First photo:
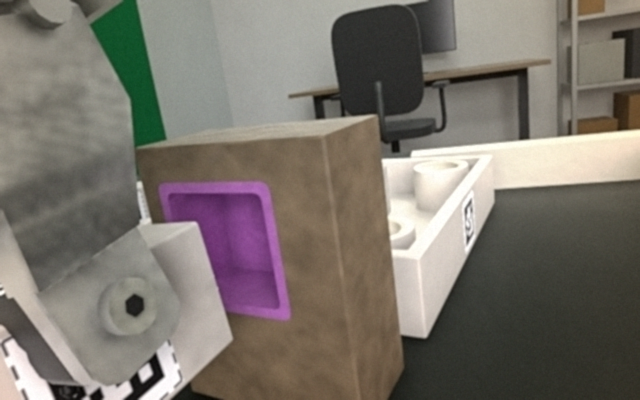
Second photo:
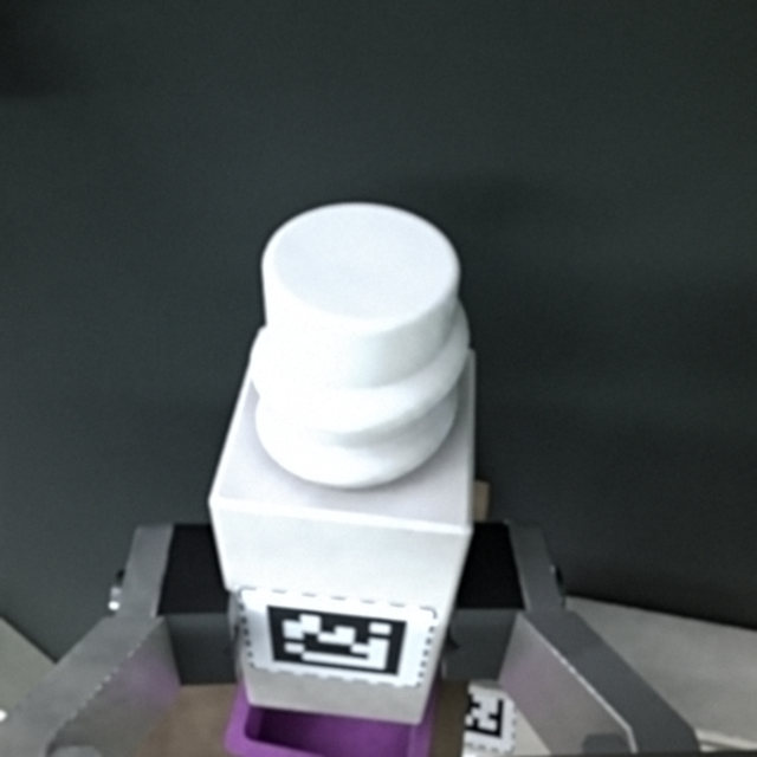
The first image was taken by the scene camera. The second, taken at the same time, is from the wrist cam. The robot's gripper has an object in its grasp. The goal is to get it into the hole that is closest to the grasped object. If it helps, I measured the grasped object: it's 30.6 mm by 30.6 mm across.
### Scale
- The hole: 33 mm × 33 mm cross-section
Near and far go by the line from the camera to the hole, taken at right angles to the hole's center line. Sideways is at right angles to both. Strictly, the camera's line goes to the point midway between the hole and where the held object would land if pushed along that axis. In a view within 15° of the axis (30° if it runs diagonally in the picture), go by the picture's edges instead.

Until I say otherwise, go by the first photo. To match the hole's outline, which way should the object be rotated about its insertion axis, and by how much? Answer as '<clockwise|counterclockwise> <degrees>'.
clockwise 5
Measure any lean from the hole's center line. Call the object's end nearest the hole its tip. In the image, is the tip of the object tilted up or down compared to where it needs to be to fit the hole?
up
